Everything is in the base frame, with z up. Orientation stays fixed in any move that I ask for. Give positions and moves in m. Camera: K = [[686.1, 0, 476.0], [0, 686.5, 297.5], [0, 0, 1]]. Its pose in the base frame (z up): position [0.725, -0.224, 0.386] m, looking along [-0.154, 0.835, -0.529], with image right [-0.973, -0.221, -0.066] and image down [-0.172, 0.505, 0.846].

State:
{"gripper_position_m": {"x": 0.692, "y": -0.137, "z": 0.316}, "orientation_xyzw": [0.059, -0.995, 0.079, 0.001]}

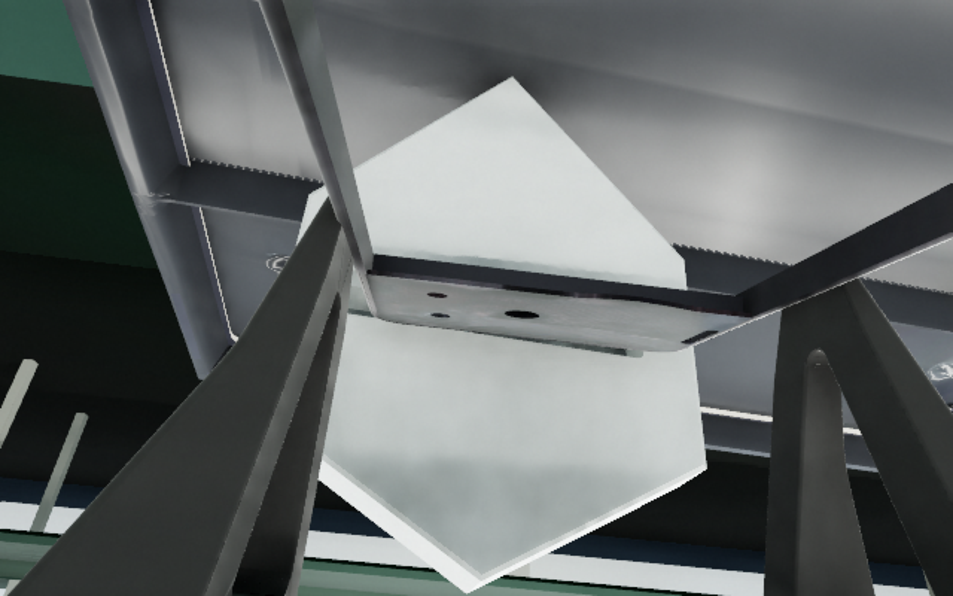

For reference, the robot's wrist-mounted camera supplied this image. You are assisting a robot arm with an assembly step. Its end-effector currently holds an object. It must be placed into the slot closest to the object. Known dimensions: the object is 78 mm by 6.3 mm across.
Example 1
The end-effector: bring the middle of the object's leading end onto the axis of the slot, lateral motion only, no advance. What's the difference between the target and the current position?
{"x": 0.007, "y": 0.000, "z": -0.002}
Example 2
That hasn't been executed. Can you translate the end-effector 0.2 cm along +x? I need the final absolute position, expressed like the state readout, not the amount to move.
{"x": 0.694, "y": -0.137, "z": 0.316}
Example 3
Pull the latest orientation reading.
[0.059, -0.995, 0.079, 0.001]
